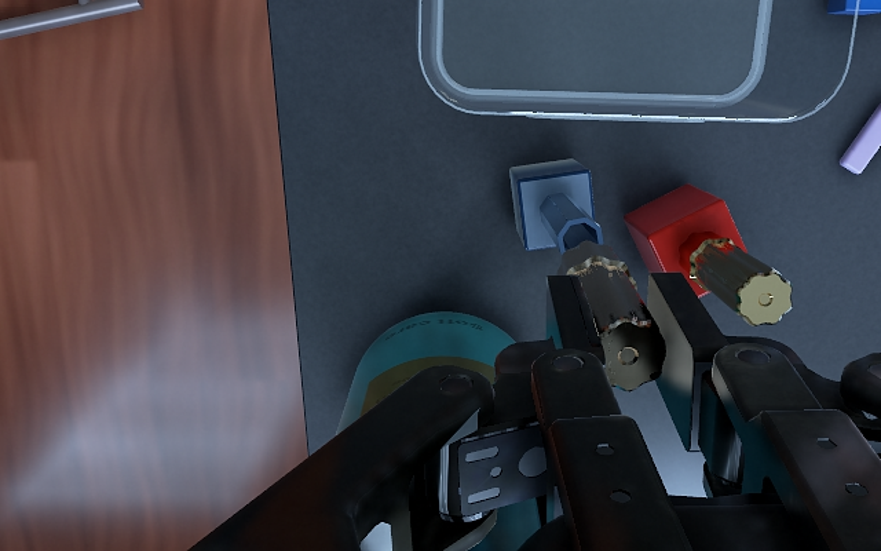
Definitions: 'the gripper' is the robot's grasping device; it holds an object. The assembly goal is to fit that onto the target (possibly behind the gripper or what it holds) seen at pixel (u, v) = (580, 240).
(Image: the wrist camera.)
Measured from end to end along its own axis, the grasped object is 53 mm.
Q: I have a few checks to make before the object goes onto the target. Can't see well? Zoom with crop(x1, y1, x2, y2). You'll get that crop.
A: crop(490, 220, 650, 380)
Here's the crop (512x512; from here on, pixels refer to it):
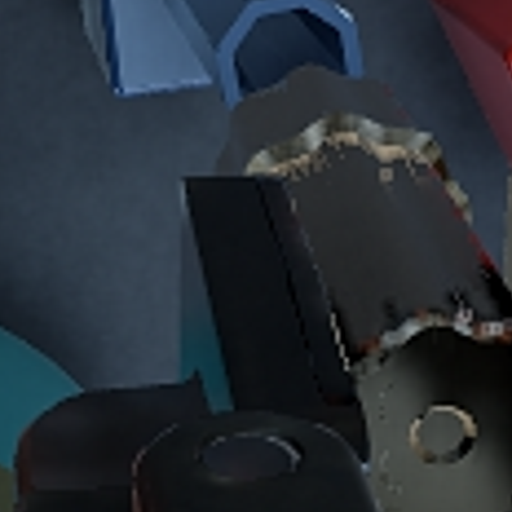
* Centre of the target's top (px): (289, 63)
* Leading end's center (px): (316, 162)
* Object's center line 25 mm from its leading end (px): (367, 272)
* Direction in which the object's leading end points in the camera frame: [0.03, -0.32, 0.95]
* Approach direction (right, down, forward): [0.01, -0.25, 0.97]
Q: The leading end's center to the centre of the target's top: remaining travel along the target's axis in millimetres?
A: Hard to tell when looking along the axis: probably 18 to 42 mm. A look from the side would settle it.
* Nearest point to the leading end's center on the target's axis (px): (331, 117)
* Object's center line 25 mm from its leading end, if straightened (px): (375, 246)
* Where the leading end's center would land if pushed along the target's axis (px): (276, 105)
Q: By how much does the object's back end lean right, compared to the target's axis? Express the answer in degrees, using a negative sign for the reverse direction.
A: -1.1
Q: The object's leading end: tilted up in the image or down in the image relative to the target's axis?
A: Up
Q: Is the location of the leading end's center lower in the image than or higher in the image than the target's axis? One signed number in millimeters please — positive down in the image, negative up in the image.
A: 3.8
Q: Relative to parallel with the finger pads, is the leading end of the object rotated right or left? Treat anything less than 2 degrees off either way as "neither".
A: neither
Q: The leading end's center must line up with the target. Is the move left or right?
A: Right
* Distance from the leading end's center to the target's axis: 3.9 mm
